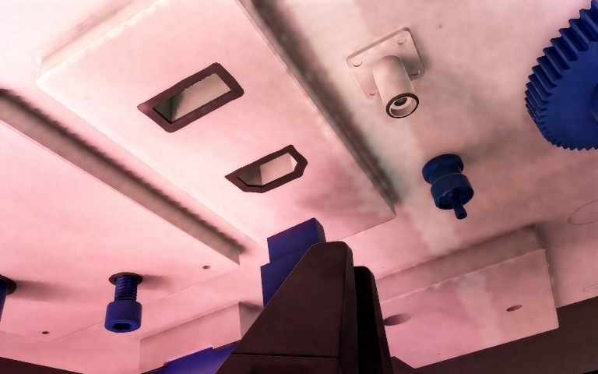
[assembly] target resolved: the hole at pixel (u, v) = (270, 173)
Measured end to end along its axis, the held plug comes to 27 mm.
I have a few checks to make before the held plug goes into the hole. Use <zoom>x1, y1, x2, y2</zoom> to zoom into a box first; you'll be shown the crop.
<zoom>180, 130, 350, 300</zoom>
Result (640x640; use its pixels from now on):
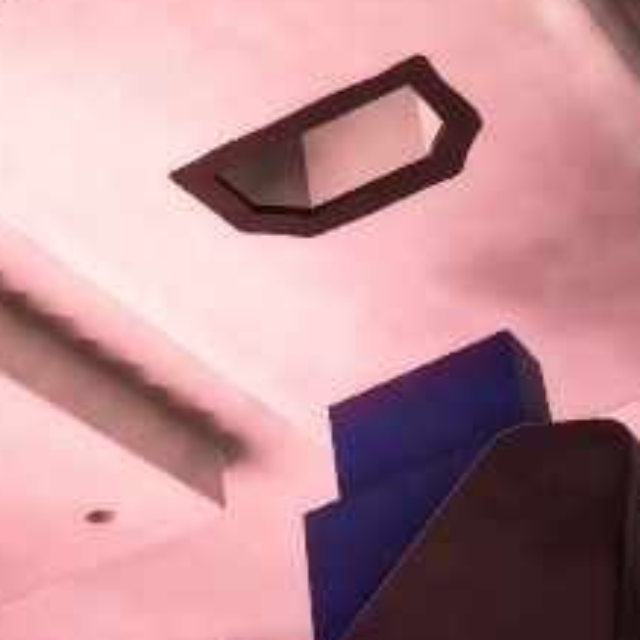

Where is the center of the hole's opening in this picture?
[340, 162]

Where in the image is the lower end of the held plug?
[439, 390]

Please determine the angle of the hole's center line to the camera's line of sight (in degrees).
52

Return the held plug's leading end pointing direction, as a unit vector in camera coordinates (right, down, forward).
[-0.13, -0.75, 0.65]

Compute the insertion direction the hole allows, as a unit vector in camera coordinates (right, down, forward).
[-0.15, -0.80, 0.58]

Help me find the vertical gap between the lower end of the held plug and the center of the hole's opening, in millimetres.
15.6

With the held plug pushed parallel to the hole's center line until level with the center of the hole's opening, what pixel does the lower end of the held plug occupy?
[413, 238]

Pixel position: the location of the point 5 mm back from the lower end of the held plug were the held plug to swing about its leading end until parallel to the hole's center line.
[448, 443]

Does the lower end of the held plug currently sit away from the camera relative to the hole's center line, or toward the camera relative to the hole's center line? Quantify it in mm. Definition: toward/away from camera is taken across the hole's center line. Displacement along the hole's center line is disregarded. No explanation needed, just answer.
12.3 mm away

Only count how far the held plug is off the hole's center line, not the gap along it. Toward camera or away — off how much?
12.3 mm away from the camera.

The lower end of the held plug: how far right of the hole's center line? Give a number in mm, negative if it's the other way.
5.1

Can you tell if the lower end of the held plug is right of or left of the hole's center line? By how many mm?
5.1 mm right

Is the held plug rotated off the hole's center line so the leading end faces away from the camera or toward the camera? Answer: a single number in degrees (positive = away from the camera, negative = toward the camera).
5

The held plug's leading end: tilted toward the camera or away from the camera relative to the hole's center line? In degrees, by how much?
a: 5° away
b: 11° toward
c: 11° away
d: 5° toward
a
